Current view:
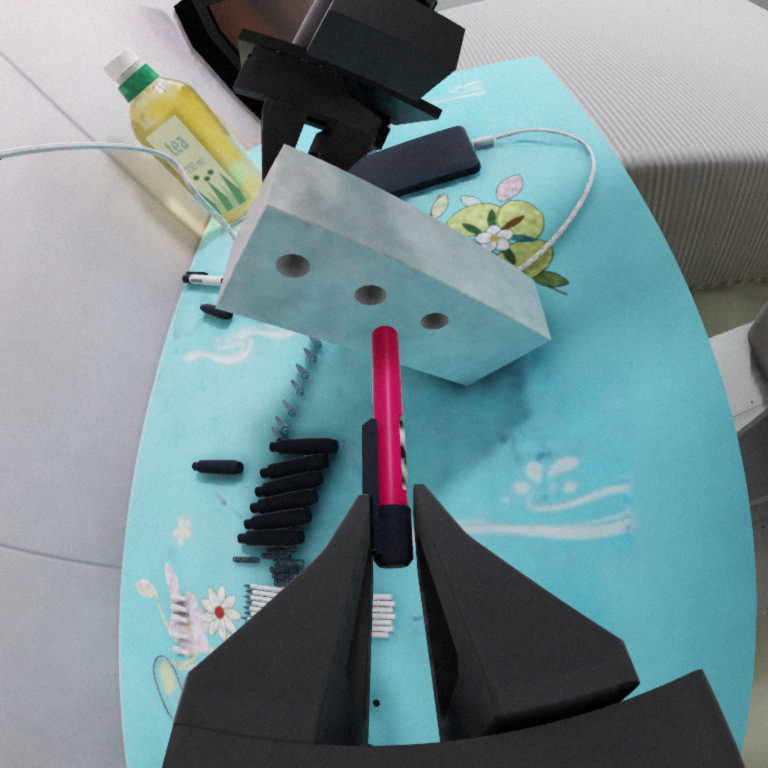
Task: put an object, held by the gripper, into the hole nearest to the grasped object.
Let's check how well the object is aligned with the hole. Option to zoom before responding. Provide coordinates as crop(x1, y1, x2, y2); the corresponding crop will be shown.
crop(280, 240, 450, 410)
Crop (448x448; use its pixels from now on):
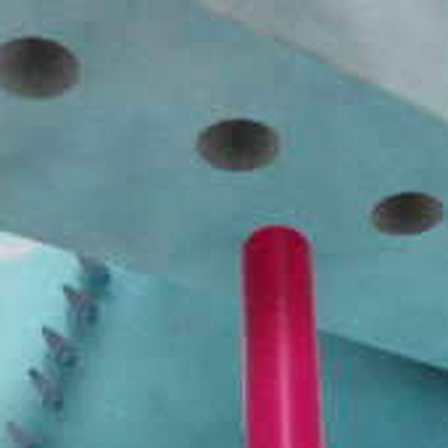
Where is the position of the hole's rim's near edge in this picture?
[236, 118]
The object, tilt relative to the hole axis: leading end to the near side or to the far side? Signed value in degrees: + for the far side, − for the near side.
+8
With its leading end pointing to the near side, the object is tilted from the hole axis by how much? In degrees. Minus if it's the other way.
-8
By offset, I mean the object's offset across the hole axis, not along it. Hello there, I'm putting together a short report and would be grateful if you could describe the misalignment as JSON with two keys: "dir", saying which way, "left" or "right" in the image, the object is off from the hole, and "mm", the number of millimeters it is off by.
{"dir": "right", "mm": 5}
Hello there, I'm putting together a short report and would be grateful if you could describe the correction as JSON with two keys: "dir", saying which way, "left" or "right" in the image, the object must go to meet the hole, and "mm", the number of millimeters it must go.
{"dir": "left", "mm": 5}
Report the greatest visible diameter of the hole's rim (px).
84 px
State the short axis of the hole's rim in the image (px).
53 px
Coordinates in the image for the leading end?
[276, 247]
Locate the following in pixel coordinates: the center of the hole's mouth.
[238, 146]
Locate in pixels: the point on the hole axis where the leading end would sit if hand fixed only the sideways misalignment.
[239, 241]
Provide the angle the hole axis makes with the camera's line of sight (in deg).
51°
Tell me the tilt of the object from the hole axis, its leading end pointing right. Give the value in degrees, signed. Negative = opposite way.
0
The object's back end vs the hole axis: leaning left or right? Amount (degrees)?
0°
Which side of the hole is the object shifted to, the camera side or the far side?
The far side, 2 mm.
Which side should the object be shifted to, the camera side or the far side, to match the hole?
The camera side, 2 mm.
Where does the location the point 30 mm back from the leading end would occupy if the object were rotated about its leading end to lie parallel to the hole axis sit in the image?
[283, 440]
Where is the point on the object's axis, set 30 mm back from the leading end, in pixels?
[283, 425]
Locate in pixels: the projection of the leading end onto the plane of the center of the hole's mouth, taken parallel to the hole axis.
[272, 152]
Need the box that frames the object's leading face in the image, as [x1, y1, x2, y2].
[241, 224, 310, 269]
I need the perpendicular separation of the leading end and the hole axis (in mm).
5 mm
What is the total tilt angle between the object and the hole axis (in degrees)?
8°
